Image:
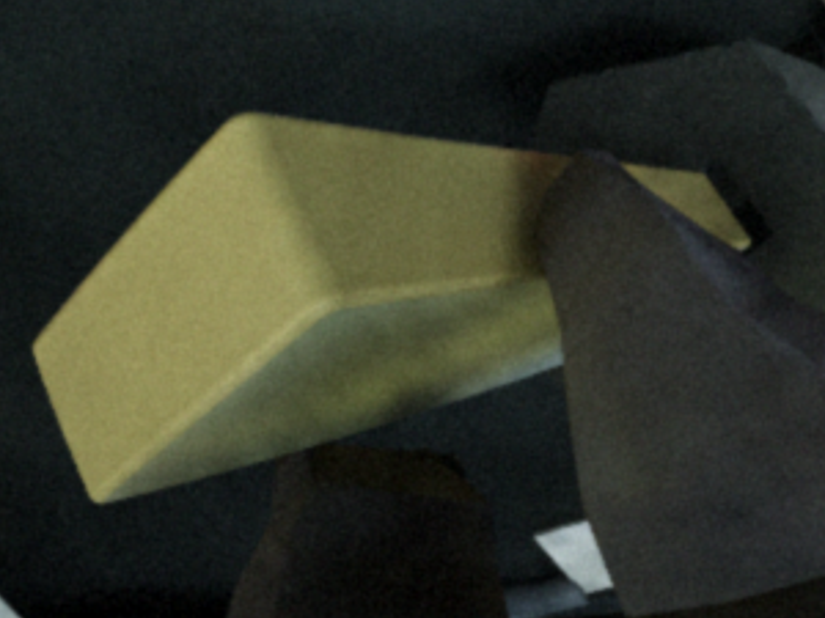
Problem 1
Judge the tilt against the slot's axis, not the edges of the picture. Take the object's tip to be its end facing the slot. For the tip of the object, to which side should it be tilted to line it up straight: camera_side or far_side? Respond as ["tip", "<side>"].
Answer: ["tip", "camera_side"]

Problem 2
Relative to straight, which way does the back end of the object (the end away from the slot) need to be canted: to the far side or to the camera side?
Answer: Far side

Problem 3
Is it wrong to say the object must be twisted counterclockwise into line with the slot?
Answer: No

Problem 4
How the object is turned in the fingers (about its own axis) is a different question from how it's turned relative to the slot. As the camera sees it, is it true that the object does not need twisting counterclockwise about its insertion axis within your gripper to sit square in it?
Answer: No

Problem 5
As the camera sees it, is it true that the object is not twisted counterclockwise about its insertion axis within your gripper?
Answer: Yes
